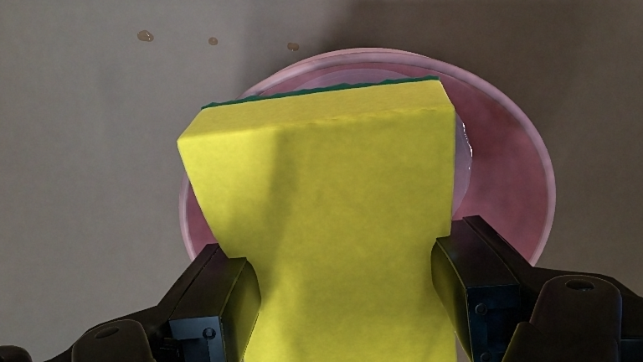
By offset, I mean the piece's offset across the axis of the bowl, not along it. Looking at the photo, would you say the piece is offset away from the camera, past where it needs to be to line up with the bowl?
No
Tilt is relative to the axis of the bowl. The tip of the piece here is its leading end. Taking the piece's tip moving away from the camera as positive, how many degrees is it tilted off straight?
5°
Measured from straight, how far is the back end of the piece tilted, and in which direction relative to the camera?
5°, toward the camera
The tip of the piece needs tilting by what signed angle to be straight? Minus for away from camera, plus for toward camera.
+5°
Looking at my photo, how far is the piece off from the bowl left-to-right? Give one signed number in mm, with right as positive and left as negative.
-9 mm
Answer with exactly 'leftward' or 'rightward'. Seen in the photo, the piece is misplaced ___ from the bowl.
leftward
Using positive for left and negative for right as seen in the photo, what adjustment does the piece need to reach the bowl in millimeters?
-9 mm
